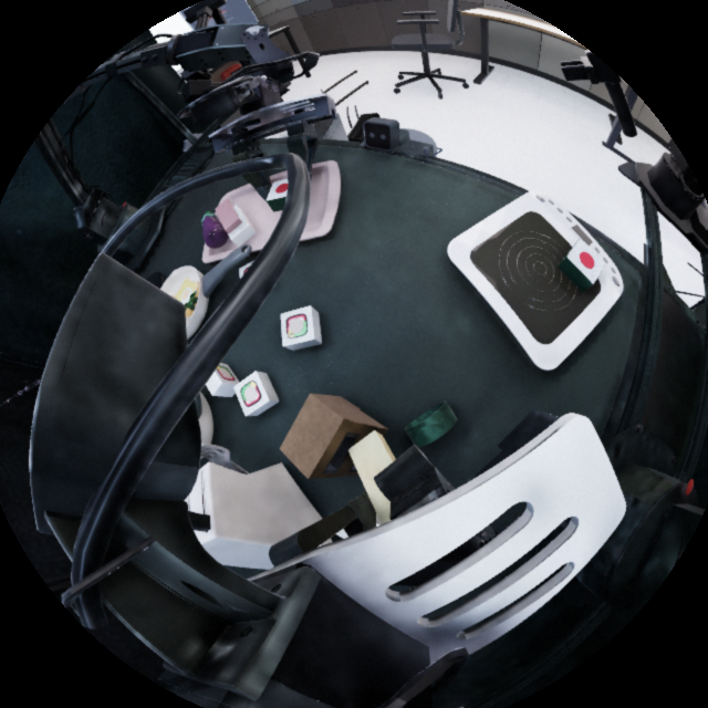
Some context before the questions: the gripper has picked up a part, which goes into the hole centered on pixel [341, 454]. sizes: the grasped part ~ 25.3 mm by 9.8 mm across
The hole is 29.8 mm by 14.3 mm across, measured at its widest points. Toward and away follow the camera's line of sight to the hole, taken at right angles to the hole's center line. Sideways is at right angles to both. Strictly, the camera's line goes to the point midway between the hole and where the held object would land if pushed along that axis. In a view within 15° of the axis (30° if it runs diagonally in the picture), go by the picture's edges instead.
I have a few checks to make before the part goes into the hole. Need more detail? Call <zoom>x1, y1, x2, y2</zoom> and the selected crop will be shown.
<zoom>280, 370, 410, 500</zoom>
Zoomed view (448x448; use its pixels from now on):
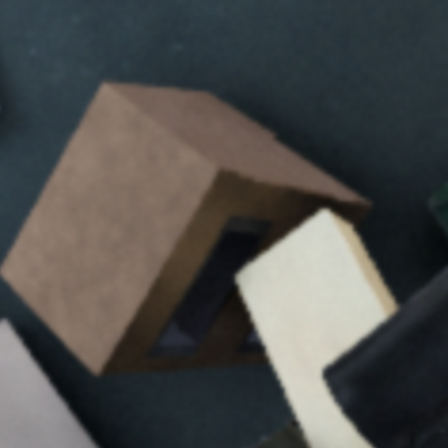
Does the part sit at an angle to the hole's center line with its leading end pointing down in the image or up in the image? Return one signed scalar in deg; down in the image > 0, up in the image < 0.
-23
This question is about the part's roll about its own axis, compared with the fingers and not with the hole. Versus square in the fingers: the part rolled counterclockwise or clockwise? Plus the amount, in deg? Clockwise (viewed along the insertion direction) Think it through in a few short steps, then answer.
Across its leading end, its midline runs from (246, 281) to (337, 213)
Square in the fingers, that would run from (246, 281) to (337, 213)
So it's rolled about 0°
Answer: 0 degrees
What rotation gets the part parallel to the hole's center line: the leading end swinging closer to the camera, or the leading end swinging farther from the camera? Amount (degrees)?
closer, 8 degrees
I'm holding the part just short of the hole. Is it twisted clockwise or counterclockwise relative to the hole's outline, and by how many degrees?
Clockwise, 8 degrees.
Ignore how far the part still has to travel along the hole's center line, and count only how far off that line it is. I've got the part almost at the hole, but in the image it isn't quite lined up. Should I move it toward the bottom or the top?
bottom
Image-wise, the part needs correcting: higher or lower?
Lower
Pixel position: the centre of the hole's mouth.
(210, 290)
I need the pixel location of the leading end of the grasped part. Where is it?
(291, 248)
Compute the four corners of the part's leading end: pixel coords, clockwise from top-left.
(233, 274), (326, 205), (349, 221), (258, 287)
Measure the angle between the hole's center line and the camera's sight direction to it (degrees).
62 degrees
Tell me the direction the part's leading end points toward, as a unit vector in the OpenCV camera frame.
[-0.34, -0.54, 0.77]
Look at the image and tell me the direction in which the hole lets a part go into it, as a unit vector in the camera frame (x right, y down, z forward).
[-0.70, -0.36, 0.62]
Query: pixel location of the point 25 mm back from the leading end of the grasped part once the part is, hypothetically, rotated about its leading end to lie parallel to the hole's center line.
(381, 313)
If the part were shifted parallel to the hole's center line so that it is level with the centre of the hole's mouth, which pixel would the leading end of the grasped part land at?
(265, 229)
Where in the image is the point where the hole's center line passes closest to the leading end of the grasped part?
(236, 311)
